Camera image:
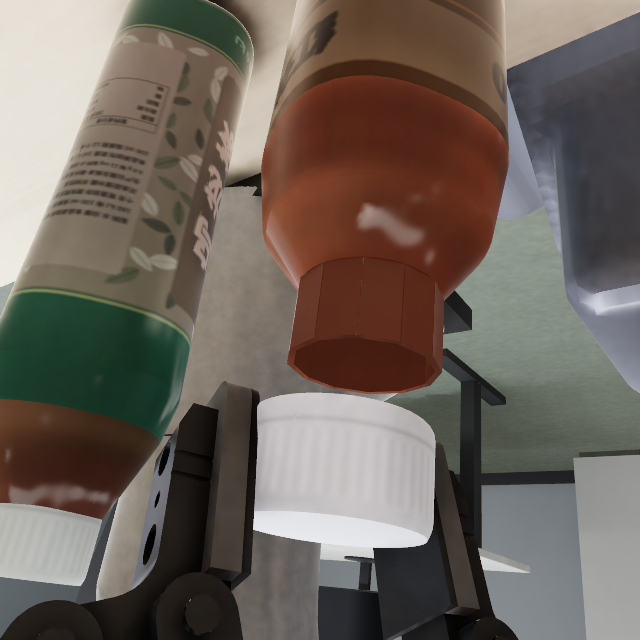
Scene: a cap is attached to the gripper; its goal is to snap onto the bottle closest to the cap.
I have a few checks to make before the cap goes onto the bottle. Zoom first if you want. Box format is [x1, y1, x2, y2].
[250, 240, 600, 590]
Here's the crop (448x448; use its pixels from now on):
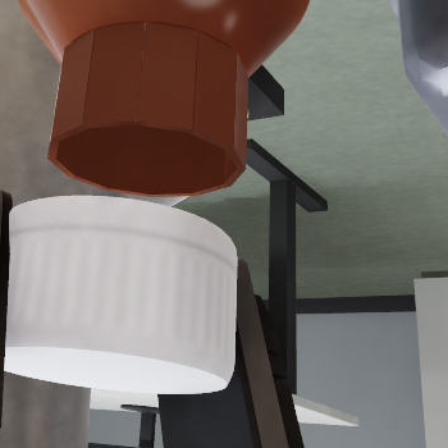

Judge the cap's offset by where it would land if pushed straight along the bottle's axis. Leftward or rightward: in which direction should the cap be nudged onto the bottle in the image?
Rightward

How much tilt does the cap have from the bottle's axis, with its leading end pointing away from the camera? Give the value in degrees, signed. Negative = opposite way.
2

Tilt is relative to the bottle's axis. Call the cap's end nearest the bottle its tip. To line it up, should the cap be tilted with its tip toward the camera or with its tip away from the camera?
Tilt it 2° with its tip toward the camera.

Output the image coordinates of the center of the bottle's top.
(144, 163)

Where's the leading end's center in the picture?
(114, 237)

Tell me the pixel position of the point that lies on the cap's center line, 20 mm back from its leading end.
(102, 367)

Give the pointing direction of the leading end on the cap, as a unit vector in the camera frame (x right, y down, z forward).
[0.11, -0.88, 0.46]

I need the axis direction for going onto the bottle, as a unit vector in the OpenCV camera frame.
[0.11, -0.89, 0.44]

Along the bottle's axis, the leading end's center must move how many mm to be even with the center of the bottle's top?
13.0 mm

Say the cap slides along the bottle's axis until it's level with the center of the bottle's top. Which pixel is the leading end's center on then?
(122, 162)

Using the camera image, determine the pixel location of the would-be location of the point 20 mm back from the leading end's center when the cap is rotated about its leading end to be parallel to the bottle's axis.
(101, 367)
